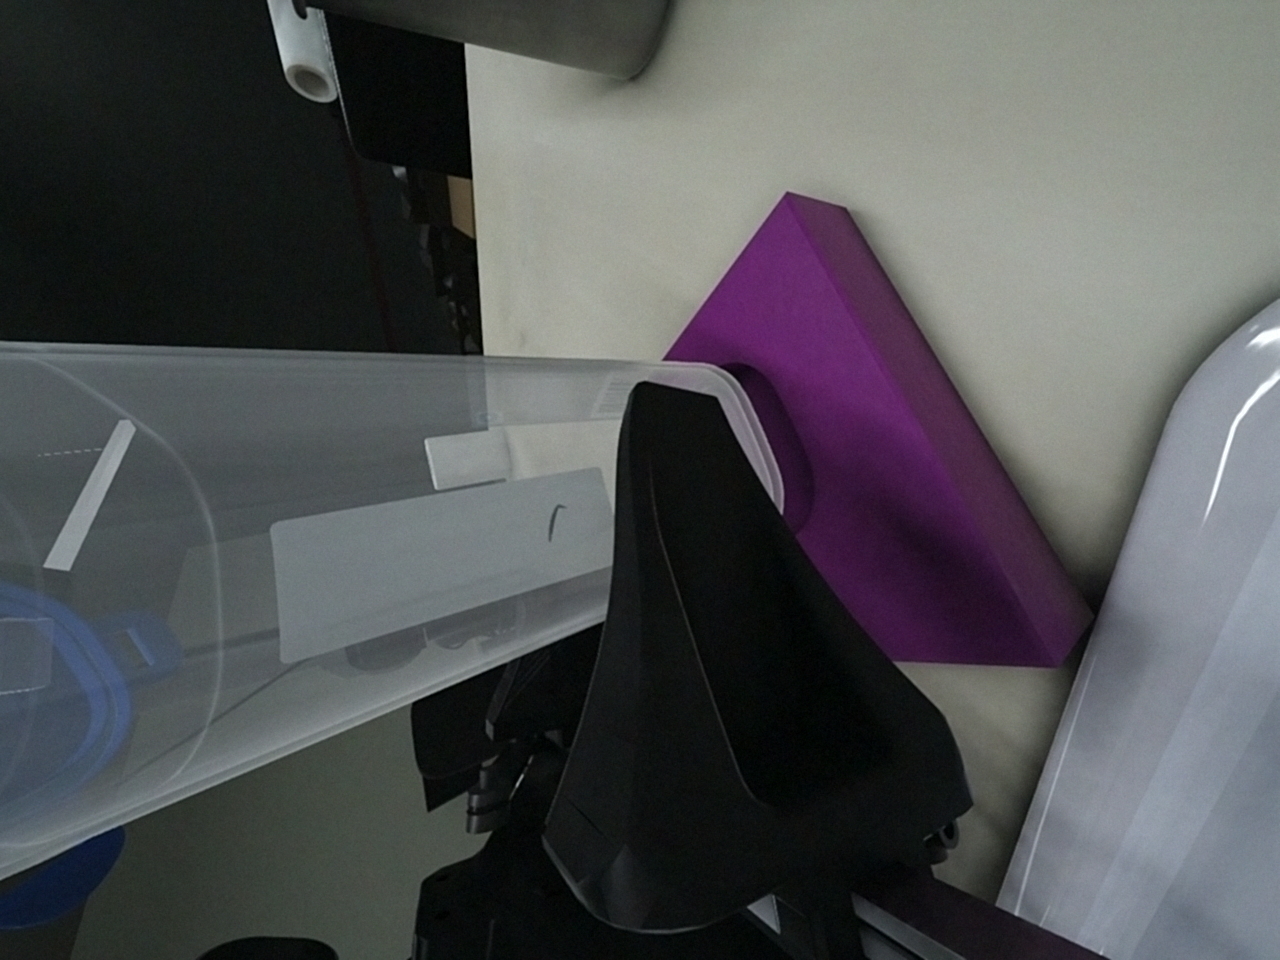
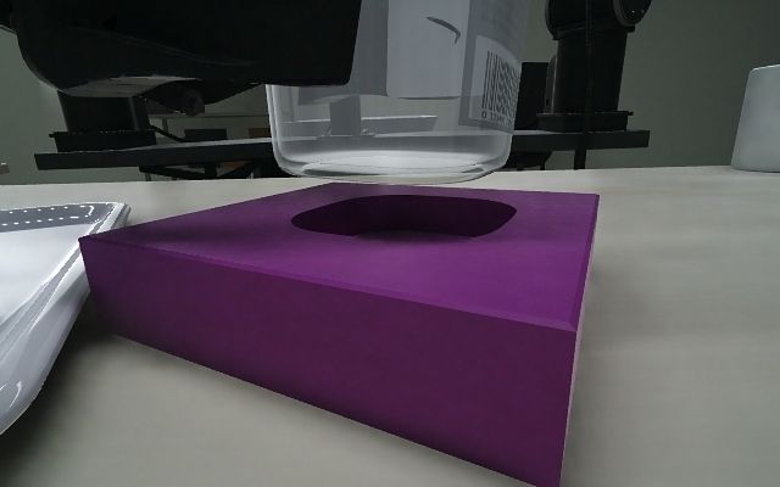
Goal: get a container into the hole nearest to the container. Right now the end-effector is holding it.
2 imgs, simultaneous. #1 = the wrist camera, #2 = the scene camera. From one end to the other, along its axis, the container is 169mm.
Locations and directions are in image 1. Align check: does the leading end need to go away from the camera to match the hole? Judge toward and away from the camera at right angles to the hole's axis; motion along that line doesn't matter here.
yes
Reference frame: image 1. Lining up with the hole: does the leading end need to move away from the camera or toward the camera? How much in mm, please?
4.2 mm away
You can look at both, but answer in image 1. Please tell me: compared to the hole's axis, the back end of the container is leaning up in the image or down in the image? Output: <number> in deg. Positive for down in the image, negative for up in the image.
-2
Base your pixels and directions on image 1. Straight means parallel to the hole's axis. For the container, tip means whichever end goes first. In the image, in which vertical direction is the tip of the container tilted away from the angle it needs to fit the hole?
Down
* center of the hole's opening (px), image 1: (726, 464)
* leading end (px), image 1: (706, 471)
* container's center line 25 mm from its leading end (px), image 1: (640, 483)
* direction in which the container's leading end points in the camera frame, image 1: [0.86, -0.16, 0.49]
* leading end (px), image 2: (395, 170)
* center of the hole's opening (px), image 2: (406, 212)
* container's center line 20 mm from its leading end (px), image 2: (395, 98)
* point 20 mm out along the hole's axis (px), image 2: (405, 145)
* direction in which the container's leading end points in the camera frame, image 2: [-0.01, 0.96, 0.29]
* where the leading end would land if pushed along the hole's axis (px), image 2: (396, 214)
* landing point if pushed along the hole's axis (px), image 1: (735, 464)
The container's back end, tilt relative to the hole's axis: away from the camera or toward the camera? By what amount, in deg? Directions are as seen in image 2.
1 degree toward
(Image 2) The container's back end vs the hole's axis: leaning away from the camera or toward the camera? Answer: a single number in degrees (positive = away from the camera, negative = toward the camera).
-1
